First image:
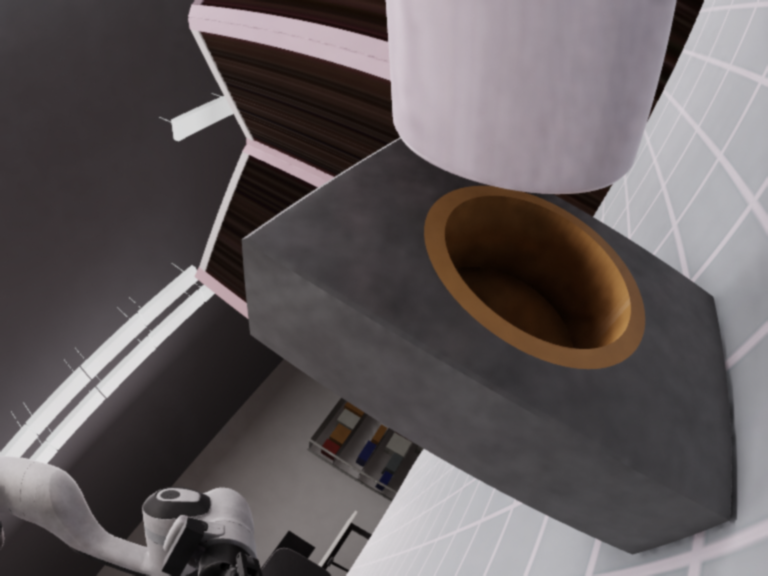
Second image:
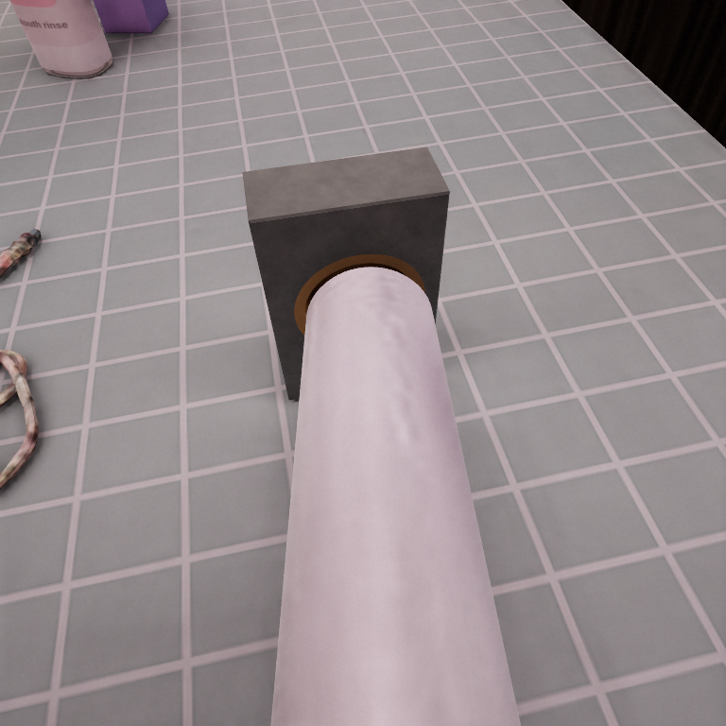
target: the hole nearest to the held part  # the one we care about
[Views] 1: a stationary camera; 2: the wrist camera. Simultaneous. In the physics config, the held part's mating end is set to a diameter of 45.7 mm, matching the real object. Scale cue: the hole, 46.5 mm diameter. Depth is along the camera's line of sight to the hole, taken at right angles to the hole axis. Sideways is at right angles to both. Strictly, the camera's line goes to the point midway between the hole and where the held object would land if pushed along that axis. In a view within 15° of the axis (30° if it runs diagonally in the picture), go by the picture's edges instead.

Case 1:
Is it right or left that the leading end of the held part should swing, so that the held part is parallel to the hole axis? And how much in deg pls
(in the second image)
left, 7.3°

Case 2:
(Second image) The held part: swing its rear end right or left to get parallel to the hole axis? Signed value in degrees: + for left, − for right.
-7.3

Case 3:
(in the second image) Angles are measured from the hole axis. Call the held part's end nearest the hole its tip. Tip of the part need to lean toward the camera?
Yes

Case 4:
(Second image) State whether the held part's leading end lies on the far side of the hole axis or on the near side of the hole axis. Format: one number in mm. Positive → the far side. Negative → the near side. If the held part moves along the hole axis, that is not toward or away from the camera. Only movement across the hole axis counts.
-17

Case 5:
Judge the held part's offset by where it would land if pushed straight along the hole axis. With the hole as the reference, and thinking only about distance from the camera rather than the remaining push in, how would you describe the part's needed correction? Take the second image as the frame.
Further from the camera

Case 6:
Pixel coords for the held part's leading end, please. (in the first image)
[515, 127]

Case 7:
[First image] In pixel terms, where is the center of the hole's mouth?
[545, 260]

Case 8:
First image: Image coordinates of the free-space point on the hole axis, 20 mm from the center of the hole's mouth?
[588, 186]

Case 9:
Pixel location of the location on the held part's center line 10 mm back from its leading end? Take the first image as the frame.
[521, 78]

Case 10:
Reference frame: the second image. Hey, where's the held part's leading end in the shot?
[369, 319]

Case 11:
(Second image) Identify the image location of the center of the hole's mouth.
[360, 306]

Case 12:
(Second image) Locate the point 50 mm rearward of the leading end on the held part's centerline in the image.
[375, 417]

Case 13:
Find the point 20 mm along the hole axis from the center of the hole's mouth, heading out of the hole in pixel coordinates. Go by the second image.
[370, 342]

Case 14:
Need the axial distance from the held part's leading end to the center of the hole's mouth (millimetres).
24 mm

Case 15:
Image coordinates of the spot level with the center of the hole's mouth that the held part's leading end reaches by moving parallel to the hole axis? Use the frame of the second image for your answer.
[356, 275]

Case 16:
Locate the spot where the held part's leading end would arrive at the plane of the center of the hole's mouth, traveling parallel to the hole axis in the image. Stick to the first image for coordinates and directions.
[474, 224]

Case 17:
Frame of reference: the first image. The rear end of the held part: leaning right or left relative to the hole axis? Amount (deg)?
left, 11.5°

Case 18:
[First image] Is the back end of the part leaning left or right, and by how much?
Left, 11.5°
